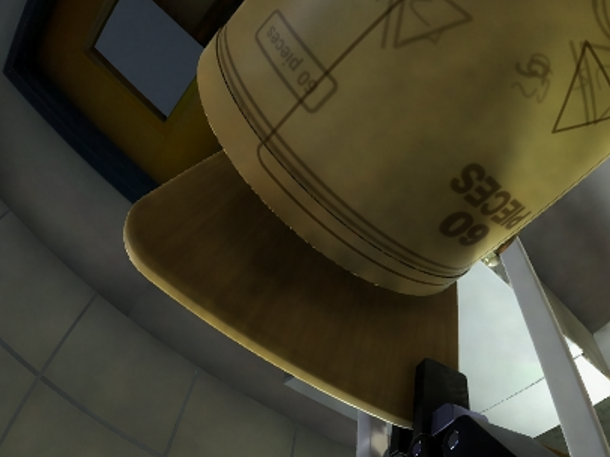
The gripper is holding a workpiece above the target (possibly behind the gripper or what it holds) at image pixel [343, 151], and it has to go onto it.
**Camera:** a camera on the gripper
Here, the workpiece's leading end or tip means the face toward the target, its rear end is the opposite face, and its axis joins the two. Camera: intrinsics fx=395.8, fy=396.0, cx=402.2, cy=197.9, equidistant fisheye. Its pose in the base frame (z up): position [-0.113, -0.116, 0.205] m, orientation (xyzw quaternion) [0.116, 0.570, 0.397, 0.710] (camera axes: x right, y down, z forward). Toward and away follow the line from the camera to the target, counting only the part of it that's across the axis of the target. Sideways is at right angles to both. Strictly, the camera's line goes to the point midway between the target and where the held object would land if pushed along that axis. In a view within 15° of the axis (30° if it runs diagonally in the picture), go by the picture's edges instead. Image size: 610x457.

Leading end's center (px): [352, 203]
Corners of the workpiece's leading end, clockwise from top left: [98, 222], [309, 103], [453, 195], [463, 436]
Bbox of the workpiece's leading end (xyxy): [98, 103, 463, 436]
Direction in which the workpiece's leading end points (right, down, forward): [0.54, -0.76, -0.37]
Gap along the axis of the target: 21 mm
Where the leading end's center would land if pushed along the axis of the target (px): [377, 180]
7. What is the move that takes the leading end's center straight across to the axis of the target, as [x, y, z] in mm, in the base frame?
[-4.3, -25.5, 0.0]
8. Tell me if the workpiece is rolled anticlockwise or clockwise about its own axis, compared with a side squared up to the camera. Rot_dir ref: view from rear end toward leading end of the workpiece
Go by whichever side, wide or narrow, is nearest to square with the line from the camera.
Clockwise
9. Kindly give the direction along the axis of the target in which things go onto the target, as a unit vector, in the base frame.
[0.00, 0.00, -1.00]
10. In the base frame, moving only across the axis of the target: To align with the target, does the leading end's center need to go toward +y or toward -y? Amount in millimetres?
-y, 25 mm
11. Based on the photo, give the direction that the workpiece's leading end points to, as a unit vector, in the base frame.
[0.02, -0.23, -0.97]
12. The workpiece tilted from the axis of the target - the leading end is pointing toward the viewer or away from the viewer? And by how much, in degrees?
Toward, 1°
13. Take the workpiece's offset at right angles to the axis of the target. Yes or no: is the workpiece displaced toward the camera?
No
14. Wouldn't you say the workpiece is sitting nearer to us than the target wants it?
No
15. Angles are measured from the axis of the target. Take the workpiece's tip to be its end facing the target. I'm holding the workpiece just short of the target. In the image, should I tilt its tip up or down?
Down
